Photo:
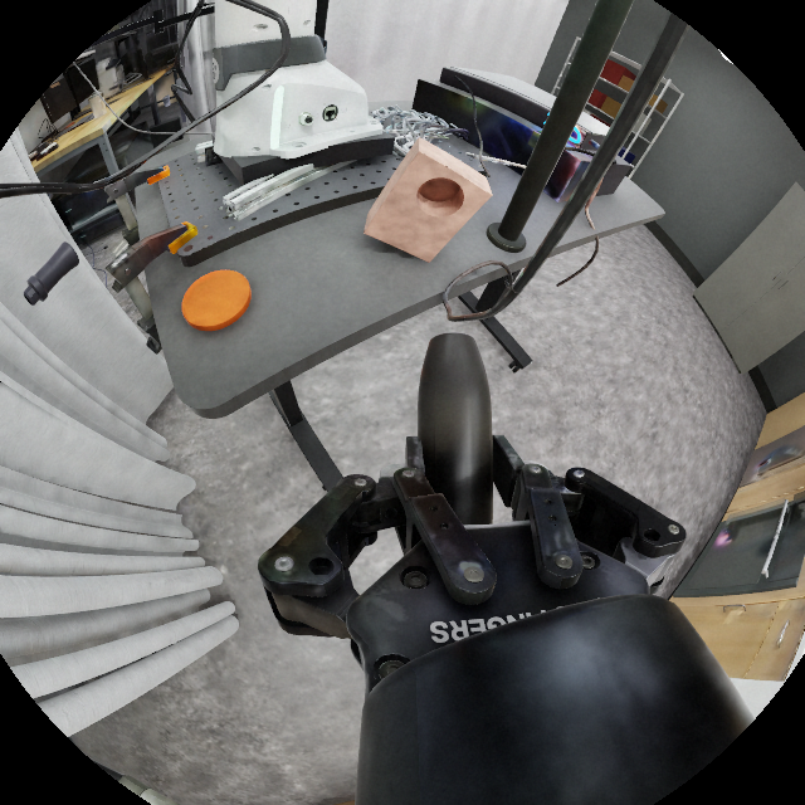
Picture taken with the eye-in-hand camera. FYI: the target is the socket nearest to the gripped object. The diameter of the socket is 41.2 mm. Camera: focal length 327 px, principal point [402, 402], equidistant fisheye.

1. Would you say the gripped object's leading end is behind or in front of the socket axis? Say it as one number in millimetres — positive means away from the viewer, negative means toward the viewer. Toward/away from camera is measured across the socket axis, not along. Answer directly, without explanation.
2
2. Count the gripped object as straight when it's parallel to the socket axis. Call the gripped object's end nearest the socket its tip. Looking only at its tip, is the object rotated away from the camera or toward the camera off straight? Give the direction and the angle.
Toward the camera, 15°
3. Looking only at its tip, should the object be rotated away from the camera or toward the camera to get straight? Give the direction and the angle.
Away from the camera, 15°
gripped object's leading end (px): [452, 339]
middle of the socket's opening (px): [440, 198]
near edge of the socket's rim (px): [438, 177]
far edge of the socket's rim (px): [442, 217]
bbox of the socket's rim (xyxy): [416, 177, 464, 217]
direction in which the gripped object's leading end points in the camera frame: [0.01, -0.99, 0.17]
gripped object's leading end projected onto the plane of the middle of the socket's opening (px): [441, 199]
